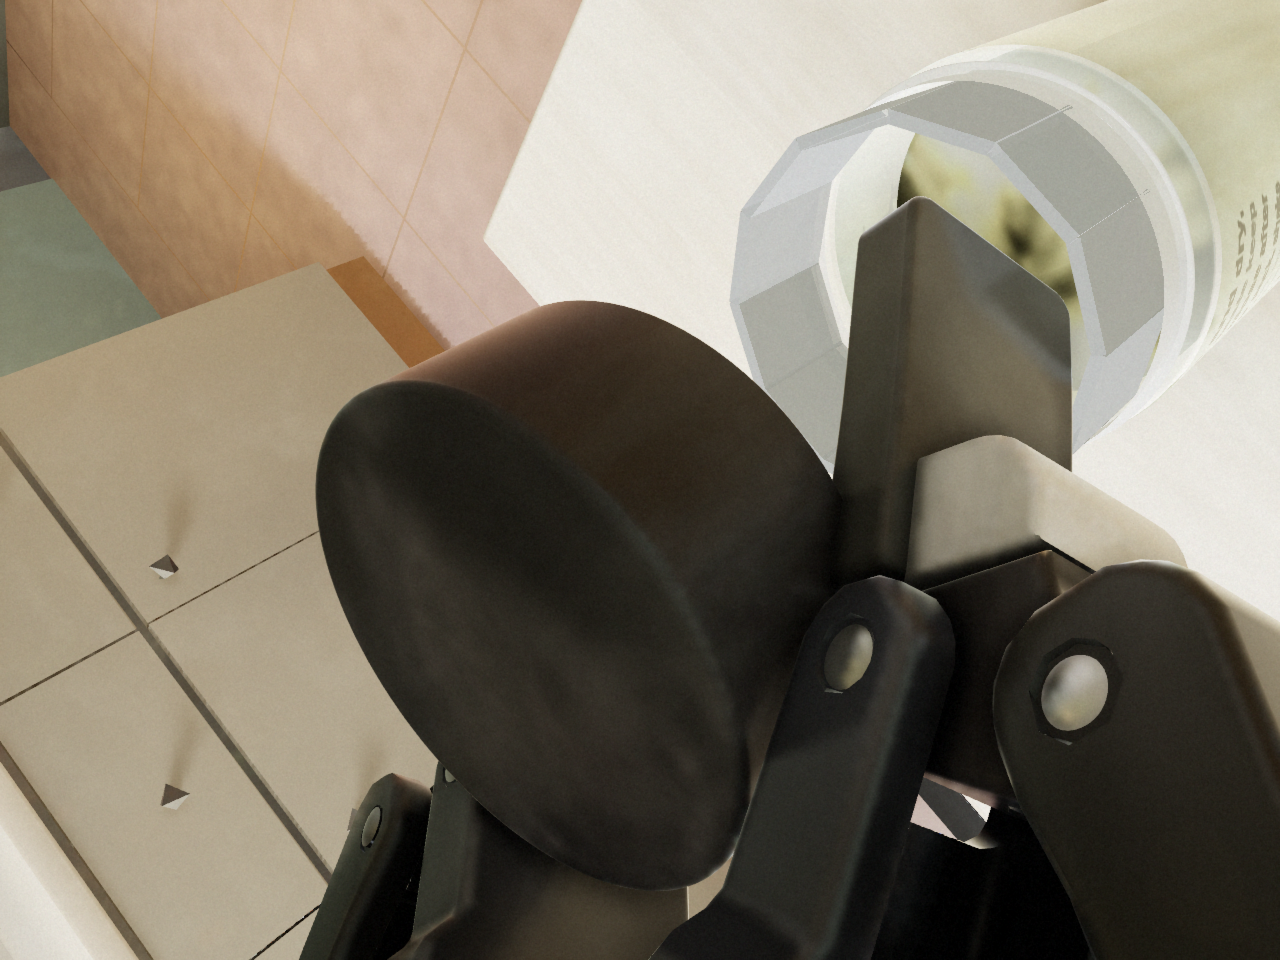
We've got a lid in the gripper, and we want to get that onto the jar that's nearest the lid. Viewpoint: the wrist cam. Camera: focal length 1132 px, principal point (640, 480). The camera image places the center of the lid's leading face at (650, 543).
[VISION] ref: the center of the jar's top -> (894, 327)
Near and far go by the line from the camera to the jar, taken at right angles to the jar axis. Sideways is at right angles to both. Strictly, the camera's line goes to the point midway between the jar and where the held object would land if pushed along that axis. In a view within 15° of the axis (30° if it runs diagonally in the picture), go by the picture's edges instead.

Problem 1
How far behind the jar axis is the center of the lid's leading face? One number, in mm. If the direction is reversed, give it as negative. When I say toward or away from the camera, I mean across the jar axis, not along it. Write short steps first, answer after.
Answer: Leading end at (650, 543), jar at (894, 327)
Gap along the axis ≈ 31.4 mm
Pushed straight on, it lands at (834, 417)
Its miss has a component of 99.6 px away from the viewer
Scale that way ≈ 7.42 px/mm
Offset = 99.6 / 7.42 = 13.4 mm
Answer: 13.4

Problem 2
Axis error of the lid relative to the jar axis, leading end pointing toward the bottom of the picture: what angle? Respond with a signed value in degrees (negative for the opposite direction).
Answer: -2

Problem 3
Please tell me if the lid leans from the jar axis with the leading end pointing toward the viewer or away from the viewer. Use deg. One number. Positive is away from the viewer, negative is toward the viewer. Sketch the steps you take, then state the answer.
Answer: Leading end at (650, 543)
20 mm back along its center line: (499, 657)
If it were straight, that would be at (493, 651)
The difference has a component of 1.9 px toward the viewer
At about 5.75 px/mm, that's 1.9 / 5.75 = 0.3 mm
Its back end leans asin(0.3 / 20) = 1° that way, so its leading end points away from the viewer
Answer: 1

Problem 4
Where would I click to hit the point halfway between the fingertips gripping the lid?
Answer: (786, 354)

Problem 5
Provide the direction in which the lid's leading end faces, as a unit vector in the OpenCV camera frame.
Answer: [0.63, -0.44, 0.64]

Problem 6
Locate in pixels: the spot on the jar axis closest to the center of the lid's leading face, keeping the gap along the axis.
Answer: (702, 448)
